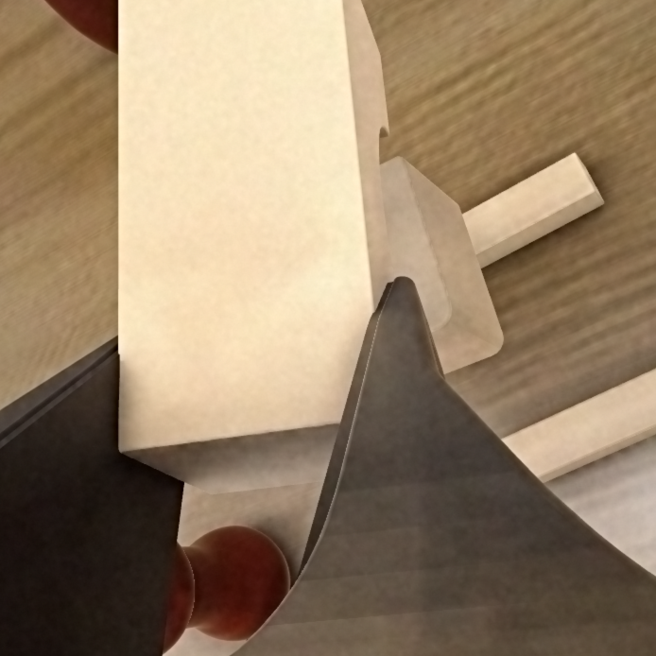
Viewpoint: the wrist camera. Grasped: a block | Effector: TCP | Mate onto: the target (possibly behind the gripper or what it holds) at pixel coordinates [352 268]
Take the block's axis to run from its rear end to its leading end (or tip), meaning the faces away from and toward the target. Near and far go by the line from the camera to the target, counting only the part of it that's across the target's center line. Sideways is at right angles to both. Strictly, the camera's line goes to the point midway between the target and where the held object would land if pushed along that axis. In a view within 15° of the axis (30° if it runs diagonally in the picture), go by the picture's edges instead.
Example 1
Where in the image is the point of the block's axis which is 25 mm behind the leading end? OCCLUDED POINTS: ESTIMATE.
[245, 184]
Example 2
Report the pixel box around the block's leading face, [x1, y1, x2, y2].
[197, 54, 429, 495]
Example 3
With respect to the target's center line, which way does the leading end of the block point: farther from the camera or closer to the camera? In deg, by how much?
Farther, 6 degrees
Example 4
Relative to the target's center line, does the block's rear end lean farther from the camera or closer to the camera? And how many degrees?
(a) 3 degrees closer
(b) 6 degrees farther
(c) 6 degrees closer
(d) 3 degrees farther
c
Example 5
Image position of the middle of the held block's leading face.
[300, 261]
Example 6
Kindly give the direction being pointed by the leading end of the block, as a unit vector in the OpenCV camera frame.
[0.27, 0.35, 0.90]
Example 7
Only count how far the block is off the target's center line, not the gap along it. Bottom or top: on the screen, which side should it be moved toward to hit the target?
top
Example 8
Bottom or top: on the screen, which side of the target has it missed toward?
bottom
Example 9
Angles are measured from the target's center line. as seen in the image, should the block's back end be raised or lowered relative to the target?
it should be lowered.
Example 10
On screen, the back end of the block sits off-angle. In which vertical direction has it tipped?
Up
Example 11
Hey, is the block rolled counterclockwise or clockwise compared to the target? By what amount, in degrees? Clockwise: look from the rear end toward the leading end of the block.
Clockwise, 10 degrees
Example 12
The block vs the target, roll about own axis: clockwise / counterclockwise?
Clockwise
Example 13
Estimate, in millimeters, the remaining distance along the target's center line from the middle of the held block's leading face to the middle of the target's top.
27 mm
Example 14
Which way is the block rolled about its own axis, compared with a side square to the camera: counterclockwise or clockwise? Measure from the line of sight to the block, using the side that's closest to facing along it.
Clockwise
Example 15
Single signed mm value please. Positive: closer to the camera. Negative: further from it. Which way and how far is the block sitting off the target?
7
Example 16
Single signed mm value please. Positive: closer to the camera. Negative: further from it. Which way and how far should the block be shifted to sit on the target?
-7
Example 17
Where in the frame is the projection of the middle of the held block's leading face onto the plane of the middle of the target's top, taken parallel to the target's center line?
[376, 298]
